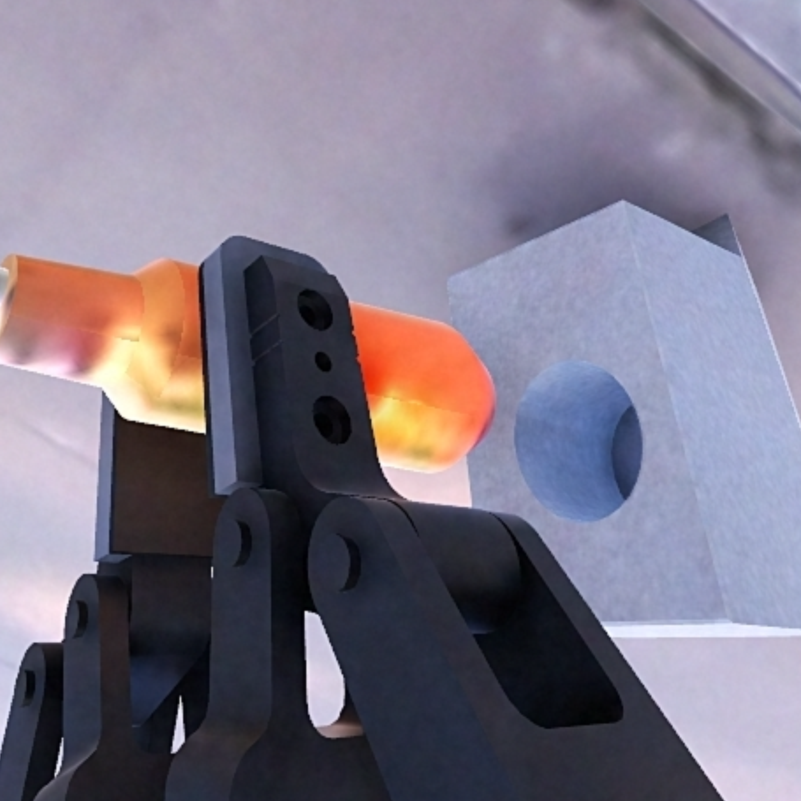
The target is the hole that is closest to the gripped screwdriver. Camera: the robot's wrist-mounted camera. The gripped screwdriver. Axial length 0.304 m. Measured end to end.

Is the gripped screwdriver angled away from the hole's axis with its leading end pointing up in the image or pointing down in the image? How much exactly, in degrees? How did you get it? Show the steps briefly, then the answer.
Leading end at [462, 402]
50 mm back along its center line: [260, 356]
If it were straight, that would be at [261, 351]
The difference has a component of 5.6 px down in the image
At about 5.95 px/mm, that's 5.6 / 5.95 = 0.9 mm
Its rear end leans asin(0.9 / 50) = 1° that way, so its leading end points up in the image
Final answer: up, 1°
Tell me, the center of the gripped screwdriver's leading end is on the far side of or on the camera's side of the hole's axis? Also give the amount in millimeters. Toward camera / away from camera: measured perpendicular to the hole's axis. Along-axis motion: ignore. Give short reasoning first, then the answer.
Leading end at [462, 402], hole at [573, 437]
Gap along the axis ≈ 21.3 mm
Pushed straight in, it lands at [531, 419]
Its miss has a component of 44.2 px away from the camera
Scale that way ≈ 4.03 px/mm
Offset = 44.2 / 4.03 = 11.0 mm
Final answer: far side, 11.0 mm
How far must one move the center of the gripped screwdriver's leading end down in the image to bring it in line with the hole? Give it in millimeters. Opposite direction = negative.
1.6
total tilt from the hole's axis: 1°
